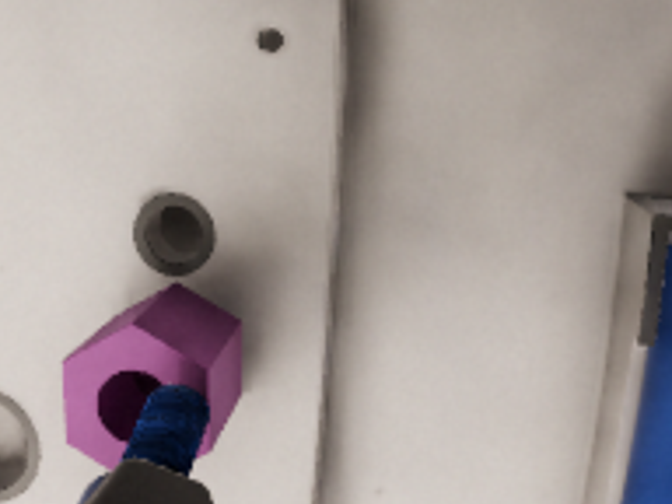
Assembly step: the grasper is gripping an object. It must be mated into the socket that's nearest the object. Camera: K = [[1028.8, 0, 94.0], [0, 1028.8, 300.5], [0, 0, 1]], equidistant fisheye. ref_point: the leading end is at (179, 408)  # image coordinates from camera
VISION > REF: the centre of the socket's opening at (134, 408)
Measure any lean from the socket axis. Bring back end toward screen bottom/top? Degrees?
Toward screen top, 16.1°
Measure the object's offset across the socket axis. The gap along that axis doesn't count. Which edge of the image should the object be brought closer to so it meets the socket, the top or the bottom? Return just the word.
bottom
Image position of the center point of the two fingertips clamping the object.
(110, 499)
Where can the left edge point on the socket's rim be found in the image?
(96, 404)
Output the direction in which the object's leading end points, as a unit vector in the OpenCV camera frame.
[0.29, -0.49, 0.82]
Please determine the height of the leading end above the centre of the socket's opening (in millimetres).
3
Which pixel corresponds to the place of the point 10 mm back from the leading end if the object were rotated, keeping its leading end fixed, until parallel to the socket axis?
(159, 436)
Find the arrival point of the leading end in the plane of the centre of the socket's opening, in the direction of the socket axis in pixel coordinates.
(183, 401)
